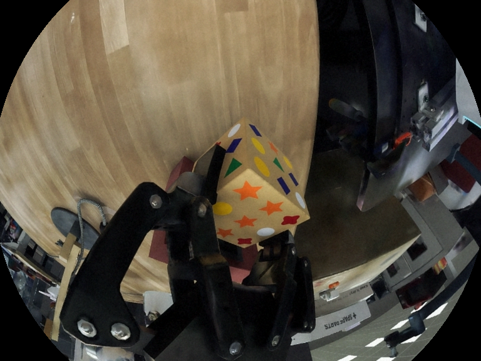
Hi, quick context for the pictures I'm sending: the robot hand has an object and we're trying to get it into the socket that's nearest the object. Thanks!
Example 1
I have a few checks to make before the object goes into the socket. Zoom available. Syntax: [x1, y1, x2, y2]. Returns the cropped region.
[120, 60, 330, 270]
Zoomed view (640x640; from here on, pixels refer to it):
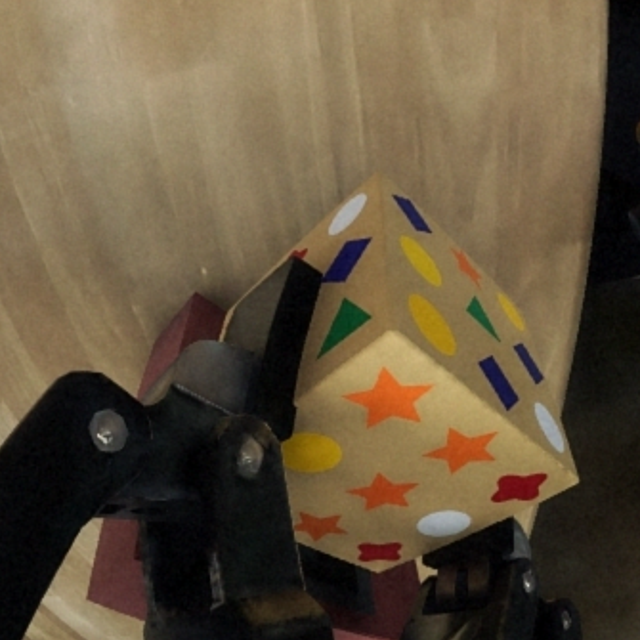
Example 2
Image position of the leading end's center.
[297, 441]
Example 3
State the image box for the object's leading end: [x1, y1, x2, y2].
[177, 310, 377, 577]
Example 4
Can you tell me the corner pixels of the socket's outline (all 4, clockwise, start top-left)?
[207, 371], [341, 451], [359, 596], [183, 528]
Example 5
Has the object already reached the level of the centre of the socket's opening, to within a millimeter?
no
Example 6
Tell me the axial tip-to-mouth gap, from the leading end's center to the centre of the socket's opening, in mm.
21 mm
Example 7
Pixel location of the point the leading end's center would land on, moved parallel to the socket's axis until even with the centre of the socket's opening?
[248, 482]
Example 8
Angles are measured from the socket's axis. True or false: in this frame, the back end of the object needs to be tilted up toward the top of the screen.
True
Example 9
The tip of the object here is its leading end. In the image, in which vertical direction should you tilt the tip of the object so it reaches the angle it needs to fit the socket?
Down
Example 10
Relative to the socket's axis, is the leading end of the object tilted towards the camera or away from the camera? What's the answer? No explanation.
away
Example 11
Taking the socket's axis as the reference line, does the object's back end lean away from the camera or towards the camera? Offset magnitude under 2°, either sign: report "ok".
towards
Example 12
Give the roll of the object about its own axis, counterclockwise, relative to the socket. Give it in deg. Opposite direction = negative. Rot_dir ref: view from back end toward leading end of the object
-1
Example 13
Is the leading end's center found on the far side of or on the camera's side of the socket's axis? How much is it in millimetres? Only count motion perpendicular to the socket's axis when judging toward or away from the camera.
camera's side, 11 mm
